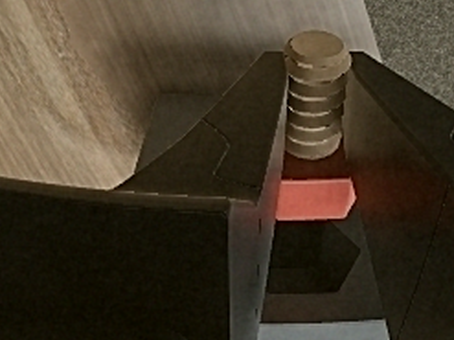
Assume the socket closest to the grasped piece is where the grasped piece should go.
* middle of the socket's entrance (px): [299, 252]
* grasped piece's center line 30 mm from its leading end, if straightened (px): [317, 56]
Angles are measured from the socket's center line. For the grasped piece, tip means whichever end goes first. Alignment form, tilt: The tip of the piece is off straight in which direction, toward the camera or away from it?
The tip is off straight by 7.2° away from the camera.
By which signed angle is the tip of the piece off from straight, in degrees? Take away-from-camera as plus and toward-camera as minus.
+7.2°
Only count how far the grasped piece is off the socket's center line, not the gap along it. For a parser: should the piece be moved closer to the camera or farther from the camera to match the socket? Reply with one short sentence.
It should be moved farther from the camera.
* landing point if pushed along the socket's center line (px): [296, 258]
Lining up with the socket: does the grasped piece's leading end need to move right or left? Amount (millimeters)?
right, 0.5 mm
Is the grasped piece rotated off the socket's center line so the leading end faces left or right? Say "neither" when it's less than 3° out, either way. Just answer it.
neither
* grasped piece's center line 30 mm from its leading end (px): [316, 66]
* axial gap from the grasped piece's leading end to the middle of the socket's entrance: 25.6 mm
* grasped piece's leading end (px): [305, 179]
